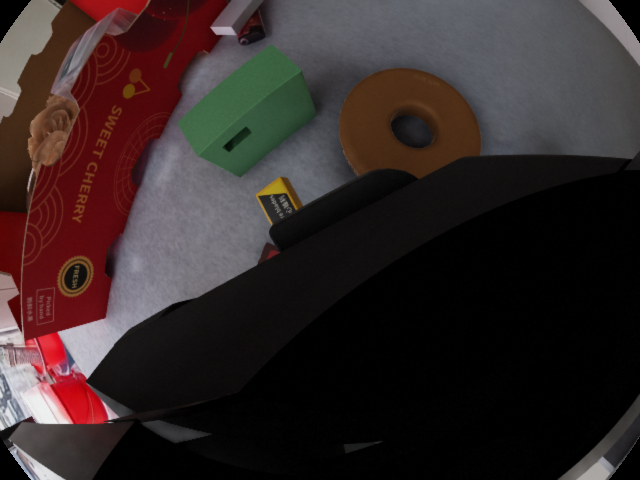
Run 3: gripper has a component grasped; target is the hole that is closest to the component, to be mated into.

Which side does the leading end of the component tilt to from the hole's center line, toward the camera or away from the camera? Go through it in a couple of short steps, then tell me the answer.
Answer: If it were straight, the component would be seen about 69° from end-on
It's seen about 74° from end-on
Its tail end leans 74 - 69 = 5° away from the camera, so its leading end points toward the camera
Answer: toward
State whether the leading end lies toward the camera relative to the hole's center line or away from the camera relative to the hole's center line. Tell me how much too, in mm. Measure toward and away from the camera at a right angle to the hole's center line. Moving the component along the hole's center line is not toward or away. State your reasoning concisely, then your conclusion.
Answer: Leading end at [271, 185], hole at [237, 139]
Gap along the axis ≈ 33.7 mm
Pushed straight in, it lands at [233, 135]
Its miss has a component of 5.1 px toward the camera
Scale that way ≈ 1.08 px/mm
Offset = 5.1 / 1.08 = 4.7 mm
Answer: toward, 4.7 mm
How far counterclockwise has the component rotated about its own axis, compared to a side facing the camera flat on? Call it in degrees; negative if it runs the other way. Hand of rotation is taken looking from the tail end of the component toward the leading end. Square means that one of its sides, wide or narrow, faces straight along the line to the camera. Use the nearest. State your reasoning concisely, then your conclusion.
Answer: Across its leading end, its midline runs from [258, 194] to [283, 176]
Square to the camera, that would run from [256, 193] to [285, 177]
So it's rolled about 25° counterclockwise
Answer: +25
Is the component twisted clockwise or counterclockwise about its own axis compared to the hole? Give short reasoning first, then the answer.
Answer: Across its leading end, its midline runs from [258, 194] to [283, 176]
Matched to the hole, that would run from [256, 194] to [285, 176]
So it's rolled about 14° counterclockwise
Answer: counterclockwise
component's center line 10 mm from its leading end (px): [281, 204]
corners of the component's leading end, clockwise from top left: [254, 194], [280, 175], [287, 176], [262, 194]
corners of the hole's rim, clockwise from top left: [221, 147], [246, 126], [252, 132], [229, 152]
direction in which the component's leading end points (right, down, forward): [-0.48, -0.87, 0.01]
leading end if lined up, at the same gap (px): [273, 188]
